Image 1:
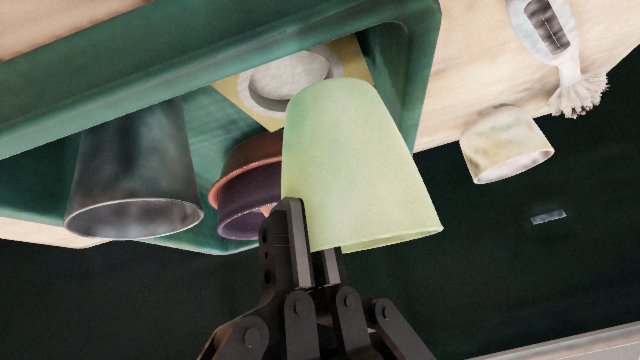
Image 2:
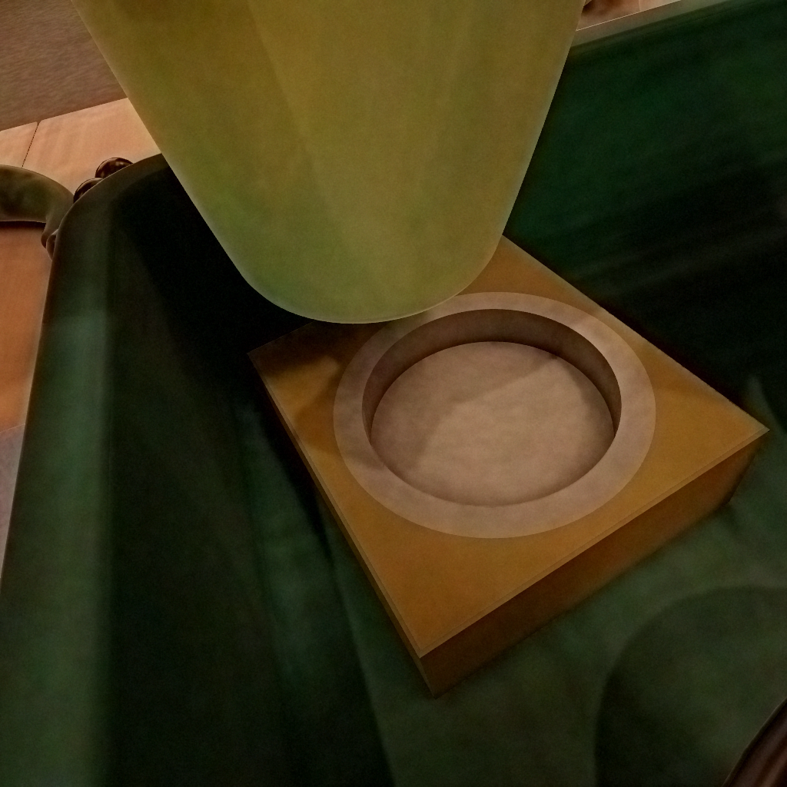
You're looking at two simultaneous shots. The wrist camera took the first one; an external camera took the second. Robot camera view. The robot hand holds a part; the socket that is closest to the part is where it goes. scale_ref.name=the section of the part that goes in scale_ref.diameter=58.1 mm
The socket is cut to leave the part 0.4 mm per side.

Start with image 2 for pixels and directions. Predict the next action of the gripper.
Swing the part's tail end 5.5 degrees left and 3.3 degrees farther from the camera, pivoting on its leading end. Shift the part 21.2 mm right and 16.1 mm closer to the camera. Then slide it straight in.
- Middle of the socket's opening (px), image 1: [292, 85]
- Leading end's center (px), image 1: [330, 104]
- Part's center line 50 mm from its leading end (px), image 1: [348, 185]
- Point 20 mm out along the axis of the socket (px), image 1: [298, 109]
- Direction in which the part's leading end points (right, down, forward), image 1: [-0.18, -0.94, 0.29]
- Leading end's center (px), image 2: [366, 236]
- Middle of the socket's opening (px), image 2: [486, 393]
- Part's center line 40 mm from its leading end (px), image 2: [343, 17]
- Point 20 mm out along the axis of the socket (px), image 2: [483, 330]
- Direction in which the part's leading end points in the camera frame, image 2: [0.05, 0.61, 0.79]
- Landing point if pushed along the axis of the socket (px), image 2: [392, 357]
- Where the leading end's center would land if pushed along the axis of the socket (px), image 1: [316, 58]
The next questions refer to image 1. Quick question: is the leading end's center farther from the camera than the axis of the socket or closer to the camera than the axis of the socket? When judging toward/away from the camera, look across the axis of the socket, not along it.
Closer
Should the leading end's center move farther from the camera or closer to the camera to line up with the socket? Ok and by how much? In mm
Farther, 17.4 mm
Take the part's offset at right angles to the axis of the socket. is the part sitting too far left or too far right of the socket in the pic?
too far right
